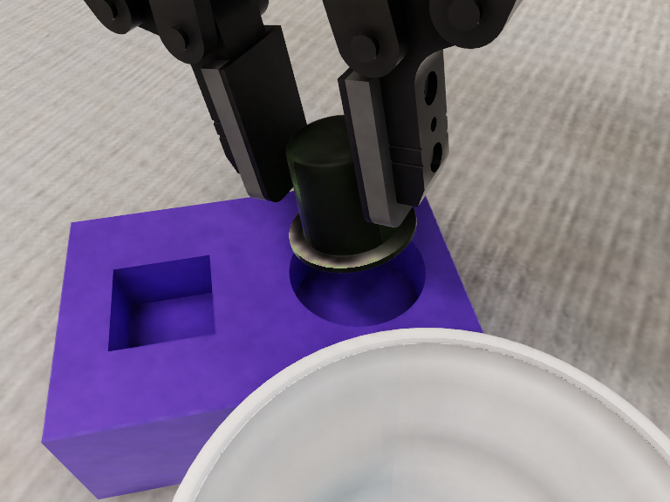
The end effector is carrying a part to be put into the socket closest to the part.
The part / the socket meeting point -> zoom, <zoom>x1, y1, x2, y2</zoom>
<zoom>180, 70, 520, 410</zoom>
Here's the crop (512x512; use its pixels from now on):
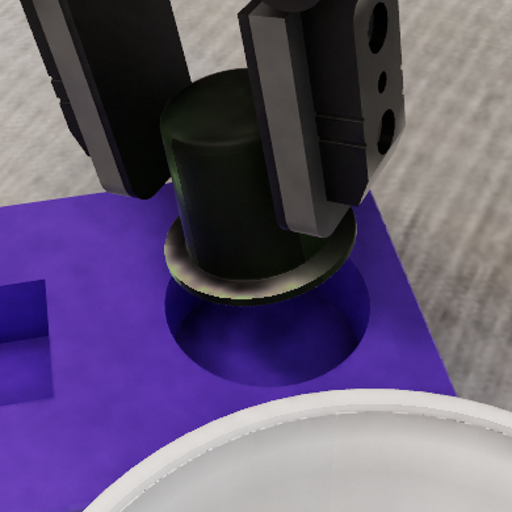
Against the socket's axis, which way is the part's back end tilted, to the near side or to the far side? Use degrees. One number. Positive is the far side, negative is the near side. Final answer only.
+7
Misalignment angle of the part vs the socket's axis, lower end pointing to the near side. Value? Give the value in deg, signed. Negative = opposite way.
+7
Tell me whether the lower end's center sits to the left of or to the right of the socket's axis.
left
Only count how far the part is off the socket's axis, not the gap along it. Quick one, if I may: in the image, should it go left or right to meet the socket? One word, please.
right
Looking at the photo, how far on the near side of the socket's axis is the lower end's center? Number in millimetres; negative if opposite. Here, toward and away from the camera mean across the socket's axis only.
-7.3
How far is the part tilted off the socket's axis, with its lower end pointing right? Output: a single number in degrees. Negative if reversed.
+10
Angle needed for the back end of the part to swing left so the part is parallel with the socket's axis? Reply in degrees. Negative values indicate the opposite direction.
-10
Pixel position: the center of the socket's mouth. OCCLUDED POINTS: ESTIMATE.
[267, 300]
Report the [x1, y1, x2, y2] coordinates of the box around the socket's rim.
[164, 225, 369, 387]
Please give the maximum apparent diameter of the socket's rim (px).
205 px
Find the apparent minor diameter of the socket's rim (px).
161 px
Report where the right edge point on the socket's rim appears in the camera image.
[370, 302]
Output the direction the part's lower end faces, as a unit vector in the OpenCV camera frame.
[0.18, 0.73, 0.66]
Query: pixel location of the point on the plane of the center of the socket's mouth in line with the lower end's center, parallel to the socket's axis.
[259, 269]
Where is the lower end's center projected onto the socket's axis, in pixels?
[268, 270]
